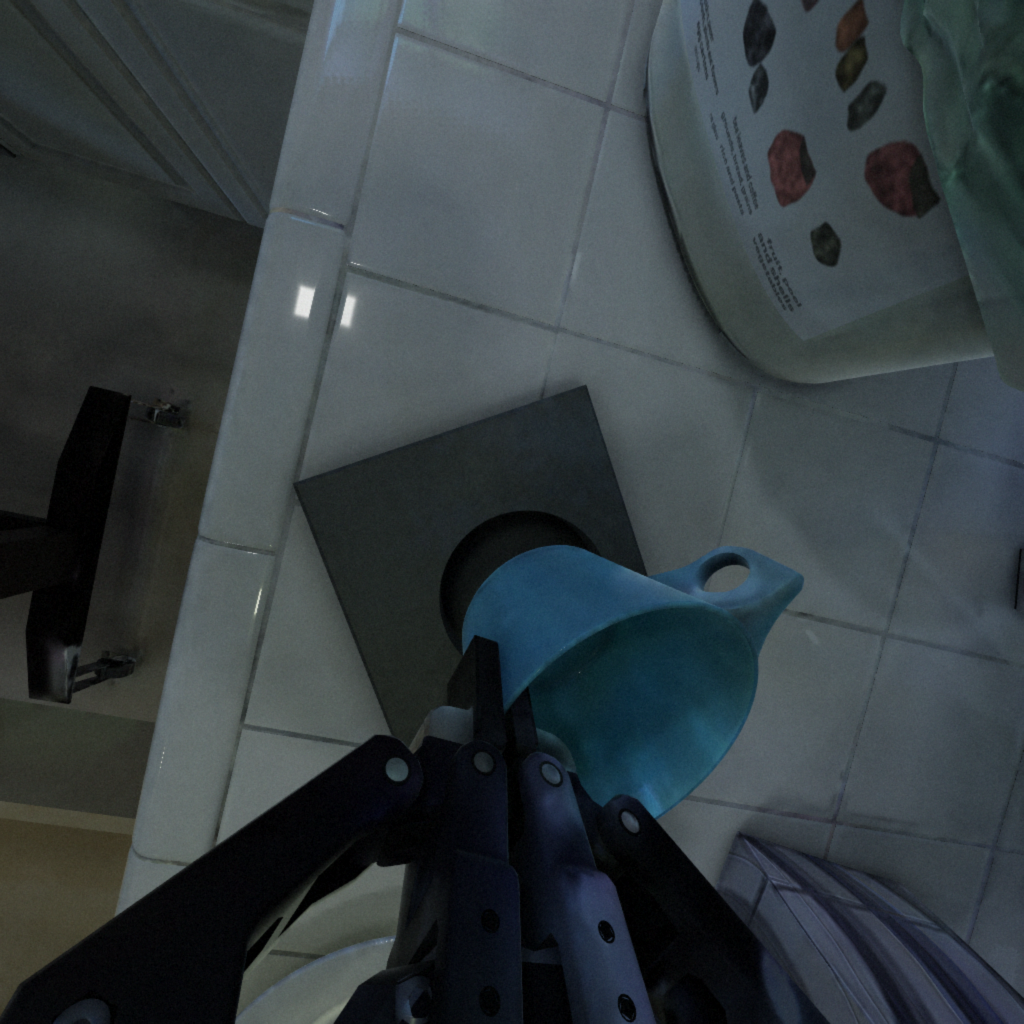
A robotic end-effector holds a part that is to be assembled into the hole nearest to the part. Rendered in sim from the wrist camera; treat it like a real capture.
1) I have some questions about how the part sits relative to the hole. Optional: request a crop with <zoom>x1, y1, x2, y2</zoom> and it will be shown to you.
<zoom>310, 410, 690, 790</zoom>
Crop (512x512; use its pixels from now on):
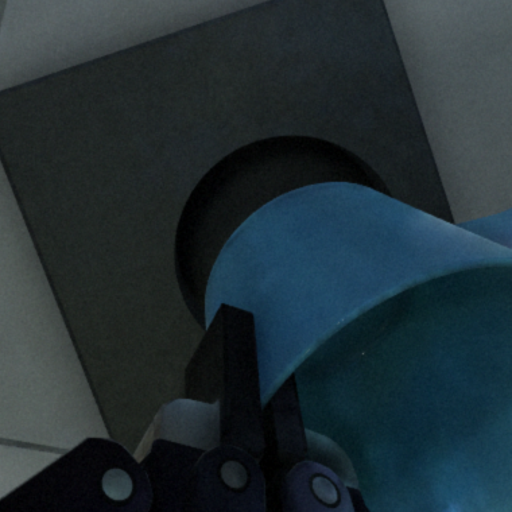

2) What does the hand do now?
Swing the part's back end 14.6° to the left and 20.2° toward the top of the picture, pivoting on its leading end. Move the part 2.4 mm to the left and 3.5 mm toward the top of the picture. Then guide it straight in.

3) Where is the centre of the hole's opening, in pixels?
(291, 251)

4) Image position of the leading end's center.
(309, 277)

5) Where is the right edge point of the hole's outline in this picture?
(404, 248)

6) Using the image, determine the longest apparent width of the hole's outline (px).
233

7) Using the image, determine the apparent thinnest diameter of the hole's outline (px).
224

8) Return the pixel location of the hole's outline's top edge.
(292, 135)

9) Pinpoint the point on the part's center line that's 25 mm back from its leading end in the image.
(346, 330)

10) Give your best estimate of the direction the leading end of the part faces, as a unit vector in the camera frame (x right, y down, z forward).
[-0.36, -0.40, 0.84]

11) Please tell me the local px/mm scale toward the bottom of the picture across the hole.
3.0

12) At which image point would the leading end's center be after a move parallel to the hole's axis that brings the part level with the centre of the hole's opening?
(298, 261)

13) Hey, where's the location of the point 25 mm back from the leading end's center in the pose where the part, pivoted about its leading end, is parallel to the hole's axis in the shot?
(326, 303)
